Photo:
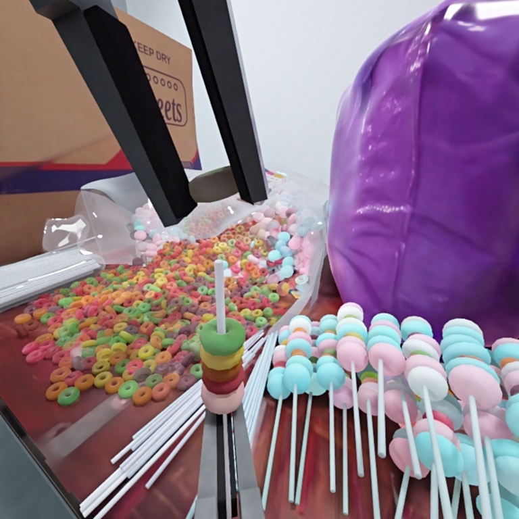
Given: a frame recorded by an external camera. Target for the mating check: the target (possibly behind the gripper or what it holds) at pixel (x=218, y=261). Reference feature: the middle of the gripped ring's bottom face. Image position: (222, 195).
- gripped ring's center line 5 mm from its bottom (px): (216, 180)
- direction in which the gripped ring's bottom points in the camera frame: [0.28, 0.86, 0.44]
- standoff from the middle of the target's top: 22.3 mm
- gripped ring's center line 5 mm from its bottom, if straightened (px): (221, 179)
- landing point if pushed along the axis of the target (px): (224, 260)

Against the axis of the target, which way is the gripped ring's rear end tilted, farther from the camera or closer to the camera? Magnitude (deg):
closer, 2°

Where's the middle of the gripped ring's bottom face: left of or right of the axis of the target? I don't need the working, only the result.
right
